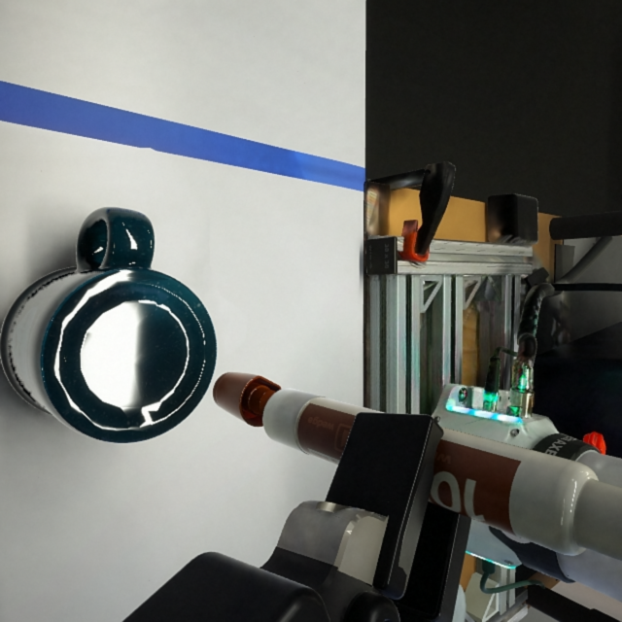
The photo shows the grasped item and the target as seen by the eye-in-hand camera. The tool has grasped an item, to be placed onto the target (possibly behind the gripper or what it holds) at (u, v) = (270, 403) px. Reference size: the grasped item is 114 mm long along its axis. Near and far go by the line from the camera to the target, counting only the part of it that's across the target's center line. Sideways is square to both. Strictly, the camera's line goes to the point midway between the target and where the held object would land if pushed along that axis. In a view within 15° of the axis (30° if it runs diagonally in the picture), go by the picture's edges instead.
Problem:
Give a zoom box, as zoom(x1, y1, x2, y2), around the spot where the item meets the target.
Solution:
zoom(210, 330, 360, 480)
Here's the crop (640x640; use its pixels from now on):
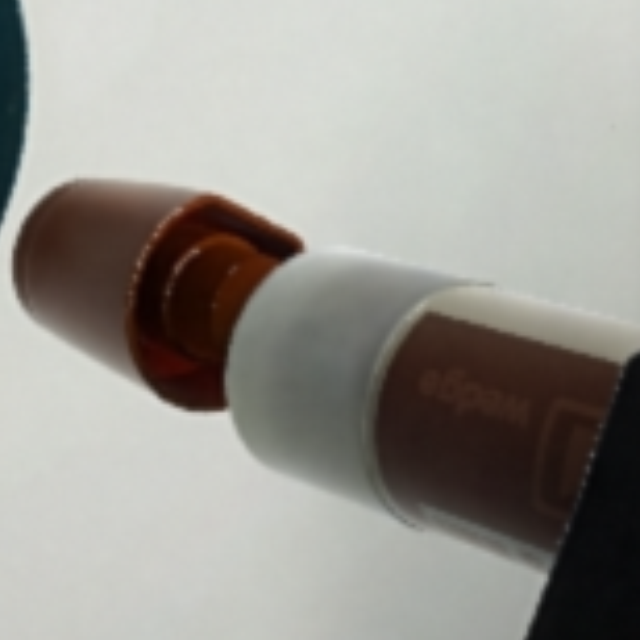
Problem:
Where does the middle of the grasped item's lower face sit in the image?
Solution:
[319, 361]
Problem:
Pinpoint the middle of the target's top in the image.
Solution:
[257, 313]
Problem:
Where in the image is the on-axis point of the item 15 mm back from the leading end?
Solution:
[447, 402]
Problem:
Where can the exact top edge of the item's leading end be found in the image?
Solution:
[354, 249]
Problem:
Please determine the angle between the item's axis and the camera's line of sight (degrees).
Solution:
40
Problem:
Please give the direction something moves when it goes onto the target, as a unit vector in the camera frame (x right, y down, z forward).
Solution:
[-0.64, -0.04, 0.77]
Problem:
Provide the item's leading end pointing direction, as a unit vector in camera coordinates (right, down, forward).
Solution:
[-0.65, -0.04, 0.76]
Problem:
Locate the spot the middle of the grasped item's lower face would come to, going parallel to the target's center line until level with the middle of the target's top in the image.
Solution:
[233, 332]
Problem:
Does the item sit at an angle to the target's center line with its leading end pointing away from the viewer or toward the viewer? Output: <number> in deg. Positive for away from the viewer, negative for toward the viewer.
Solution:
-1
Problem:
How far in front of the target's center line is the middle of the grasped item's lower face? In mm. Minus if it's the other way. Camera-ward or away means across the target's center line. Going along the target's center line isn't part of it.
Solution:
+1.7
